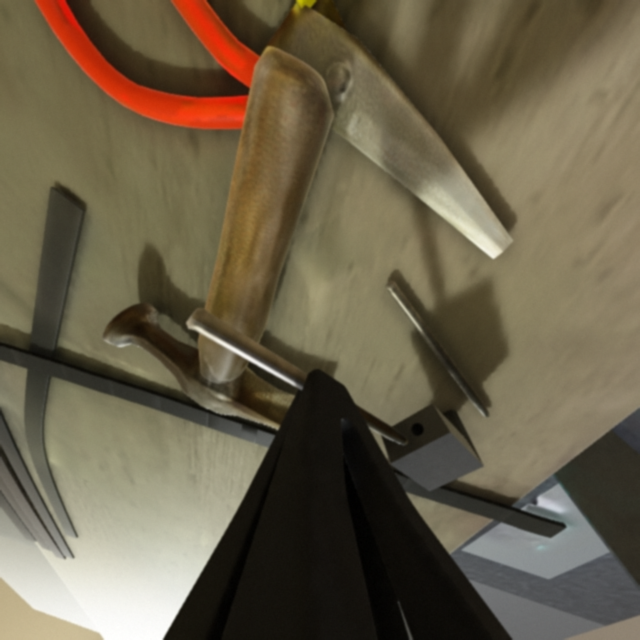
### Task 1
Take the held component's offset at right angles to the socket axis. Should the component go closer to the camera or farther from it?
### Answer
Closer
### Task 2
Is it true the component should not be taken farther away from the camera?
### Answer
Yes
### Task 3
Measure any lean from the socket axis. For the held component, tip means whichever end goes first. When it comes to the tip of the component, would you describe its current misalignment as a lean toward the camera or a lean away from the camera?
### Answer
Away
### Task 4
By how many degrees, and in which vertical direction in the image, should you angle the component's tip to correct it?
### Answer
4° down
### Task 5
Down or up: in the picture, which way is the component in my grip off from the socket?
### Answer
down
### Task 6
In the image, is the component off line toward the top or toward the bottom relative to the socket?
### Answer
Toward the bottom
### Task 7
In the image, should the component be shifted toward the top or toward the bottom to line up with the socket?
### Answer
Toward the top
